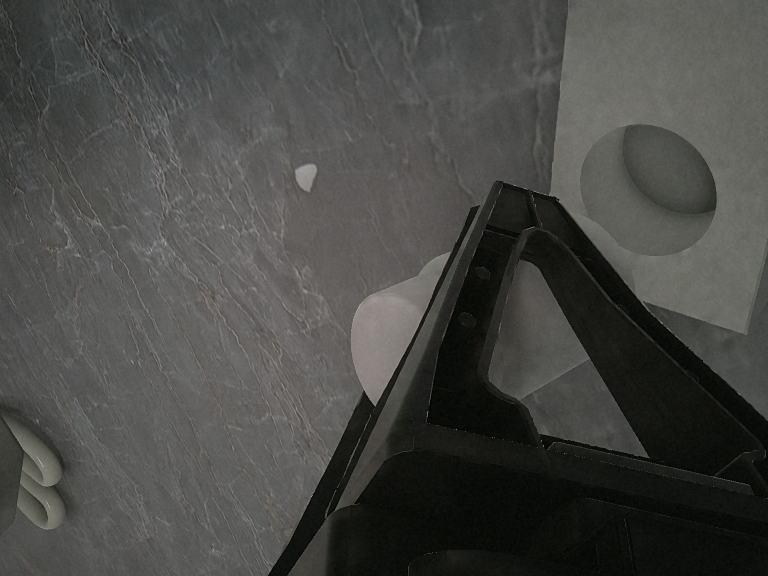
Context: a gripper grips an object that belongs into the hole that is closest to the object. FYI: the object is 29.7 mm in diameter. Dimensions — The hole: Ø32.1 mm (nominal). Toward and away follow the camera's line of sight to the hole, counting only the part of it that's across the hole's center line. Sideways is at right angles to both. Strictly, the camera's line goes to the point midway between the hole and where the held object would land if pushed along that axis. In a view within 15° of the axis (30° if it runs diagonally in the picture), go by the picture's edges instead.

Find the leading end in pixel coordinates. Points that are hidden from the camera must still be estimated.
(576, 279)
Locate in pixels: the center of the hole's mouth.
(645, 192)
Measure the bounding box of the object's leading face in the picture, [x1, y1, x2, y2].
[521, 211, 638, 346]
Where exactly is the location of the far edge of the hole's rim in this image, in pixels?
(603, 234)
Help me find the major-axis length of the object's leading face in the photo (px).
142 px
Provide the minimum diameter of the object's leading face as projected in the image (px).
109 px
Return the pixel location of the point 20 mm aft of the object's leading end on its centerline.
(514, 310)
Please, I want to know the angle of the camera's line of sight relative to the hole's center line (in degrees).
31°
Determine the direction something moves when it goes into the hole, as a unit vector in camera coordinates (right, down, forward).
[0.58, -0.44, 0.68]
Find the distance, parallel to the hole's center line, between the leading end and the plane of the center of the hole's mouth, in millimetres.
36 mm
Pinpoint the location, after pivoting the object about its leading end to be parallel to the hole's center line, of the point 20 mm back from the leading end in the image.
(530, 326)
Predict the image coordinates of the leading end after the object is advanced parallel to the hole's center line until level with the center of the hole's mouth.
(644, 212)
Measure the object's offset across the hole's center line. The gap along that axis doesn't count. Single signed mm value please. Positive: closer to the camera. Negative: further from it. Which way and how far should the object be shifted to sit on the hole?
4
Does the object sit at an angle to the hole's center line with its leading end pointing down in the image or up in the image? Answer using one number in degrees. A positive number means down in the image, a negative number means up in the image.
12
